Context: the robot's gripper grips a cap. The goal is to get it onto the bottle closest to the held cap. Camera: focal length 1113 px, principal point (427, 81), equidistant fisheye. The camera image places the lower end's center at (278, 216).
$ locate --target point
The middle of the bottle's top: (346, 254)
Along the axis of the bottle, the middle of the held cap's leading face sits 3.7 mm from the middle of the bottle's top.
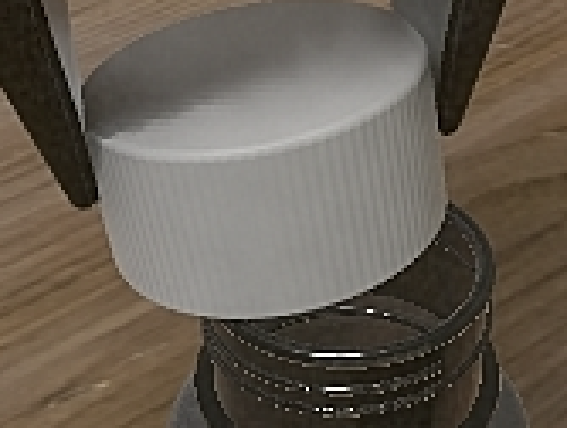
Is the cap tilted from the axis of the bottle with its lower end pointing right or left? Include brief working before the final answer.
Lower end at (278, 216)
10 mm back along its center line: (262, 136)
If it were straight, that would be at (275, 139)
The difference has a component of 12.6 px left
At about 9.45 px/mm, that's 12.6 / 9.45 = 1.3 mm
Its top leans asin(1.3 / 10) = 7° that way, so its lower end points right
So: right

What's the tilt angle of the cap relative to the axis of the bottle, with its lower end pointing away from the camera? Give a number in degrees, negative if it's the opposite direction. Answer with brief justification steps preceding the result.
Lower end at (278, 216)
10 mm back along its center line: (262, 136)
If it were straight, that would be at (275, 139)
The difference has a component of 3.8 px away from the camera
At about 5.07 px/mm, that's 3.8 / 5.07 = 0.7 mm
Its top leans asin(0.7 / 10) = 4° that way, so its lower end points towards the camera
So: -4
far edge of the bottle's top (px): (340, 170)
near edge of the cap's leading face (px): (274, 318)
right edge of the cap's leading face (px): (446, 192)
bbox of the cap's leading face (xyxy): [114, 134, 446, 320]
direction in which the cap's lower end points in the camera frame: [0.10, 0.90, 0.43]
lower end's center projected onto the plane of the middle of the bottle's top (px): (279, 242)
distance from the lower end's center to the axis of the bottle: 7.8 mm
